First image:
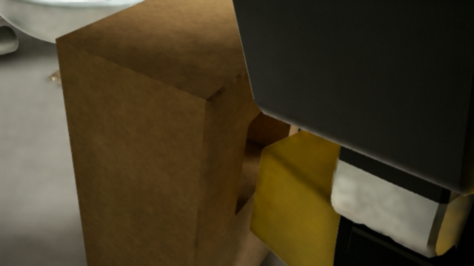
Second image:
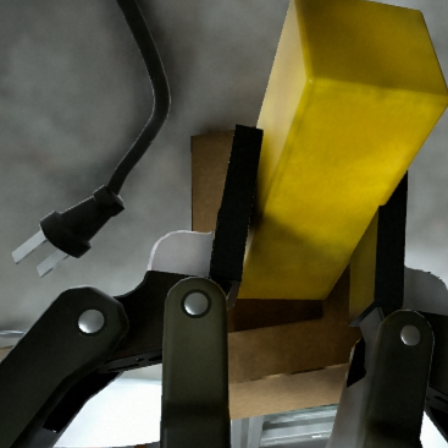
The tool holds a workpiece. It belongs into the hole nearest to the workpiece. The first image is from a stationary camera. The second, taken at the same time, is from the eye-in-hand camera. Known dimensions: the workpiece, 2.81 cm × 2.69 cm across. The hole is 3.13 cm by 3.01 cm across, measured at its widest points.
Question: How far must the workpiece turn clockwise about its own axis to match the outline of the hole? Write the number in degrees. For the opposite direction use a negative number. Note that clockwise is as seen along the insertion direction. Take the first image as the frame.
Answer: 0

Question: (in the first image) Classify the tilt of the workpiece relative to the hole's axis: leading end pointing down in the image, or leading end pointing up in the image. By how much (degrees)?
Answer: 12° up

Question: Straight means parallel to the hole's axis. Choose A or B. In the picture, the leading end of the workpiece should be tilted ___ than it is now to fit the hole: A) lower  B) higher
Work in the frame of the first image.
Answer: A

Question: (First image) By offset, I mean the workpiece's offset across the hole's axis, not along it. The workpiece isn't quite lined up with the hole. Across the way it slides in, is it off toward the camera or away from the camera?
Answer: toward

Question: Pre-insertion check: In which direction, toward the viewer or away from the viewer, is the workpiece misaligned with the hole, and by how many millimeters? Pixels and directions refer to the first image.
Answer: Toward the viewer, 1.9 mm

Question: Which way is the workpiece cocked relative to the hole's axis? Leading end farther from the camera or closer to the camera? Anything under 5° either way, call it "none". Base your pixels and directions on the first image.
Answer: Farther

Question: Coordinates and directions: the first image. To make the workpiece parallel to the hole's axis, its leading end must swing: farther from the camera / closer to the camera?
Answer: Closer
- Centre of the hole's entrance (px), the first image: (269, 142)
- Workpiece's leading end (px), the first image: (293, 170)
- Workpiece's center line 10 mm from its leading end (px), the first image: (323, 192)
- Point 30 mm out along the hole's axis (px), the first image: (378, 188)
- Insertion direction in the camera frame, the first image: [-0.87, -0.37, 0.34]
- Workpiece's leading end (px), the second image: (277, 260)
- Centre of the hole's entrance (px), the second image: (269, 282)
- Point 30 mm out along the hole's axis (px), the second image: (252, 231)
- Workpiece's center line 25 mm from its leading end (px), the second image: (297, 214)
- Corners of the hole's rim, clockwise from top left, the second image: (218, 249), (311, 235), (324, 318), (222, 334)
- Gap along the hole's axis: 9.4 mm
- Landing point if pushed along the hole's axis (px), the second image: (281, 275)
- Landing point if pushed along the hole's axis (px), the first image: (261, 156)
